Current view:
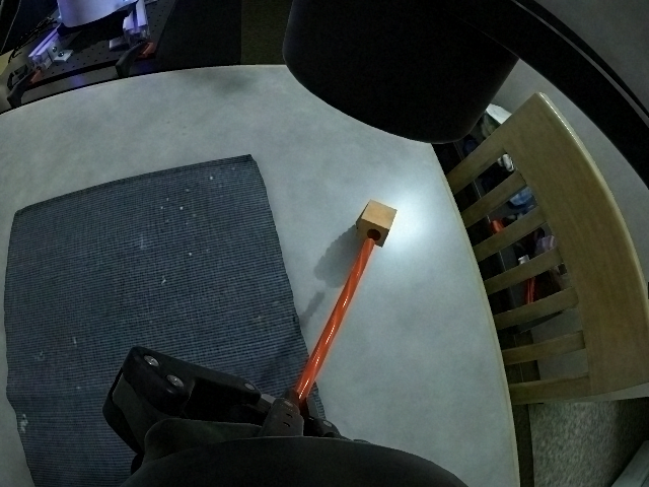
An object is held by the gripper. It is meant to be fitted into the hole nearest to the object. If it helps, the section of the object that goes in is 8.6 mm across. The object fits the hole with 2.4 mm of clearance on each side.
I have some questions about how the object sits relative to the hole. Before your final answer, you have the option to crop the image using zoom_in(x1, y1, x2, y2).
zoom_in(320, 180, 430, 290)
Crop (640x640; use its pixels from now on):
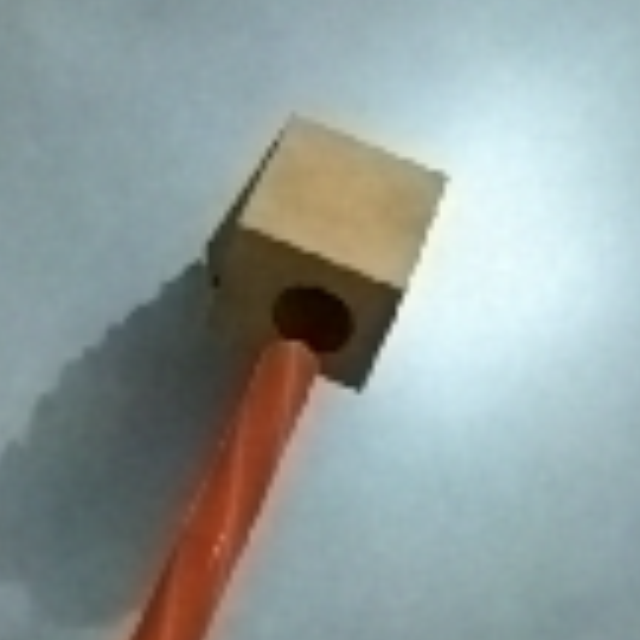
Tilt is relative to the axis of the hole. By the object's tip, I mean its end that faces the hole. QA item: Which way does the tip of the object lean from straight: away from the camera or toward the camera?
The tip leans 2° away from the camera.
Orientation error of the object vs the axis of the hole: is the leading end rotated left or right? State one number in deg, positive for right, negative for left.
0
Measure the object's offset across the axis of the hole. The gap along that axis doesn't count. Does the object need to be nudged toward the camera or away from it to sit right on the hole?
Away from it
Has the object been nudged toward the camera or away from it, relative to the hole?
Toward it
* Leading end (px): [291, 361]
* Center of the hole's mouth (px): [312, 319]
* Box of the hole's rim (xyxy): [271, 285, 354, 353]
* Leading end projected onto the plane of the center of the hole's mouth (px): [314, 308]
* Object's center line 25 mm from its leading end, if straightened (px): [241, 474]
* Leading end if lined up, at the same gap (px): [289, 372]
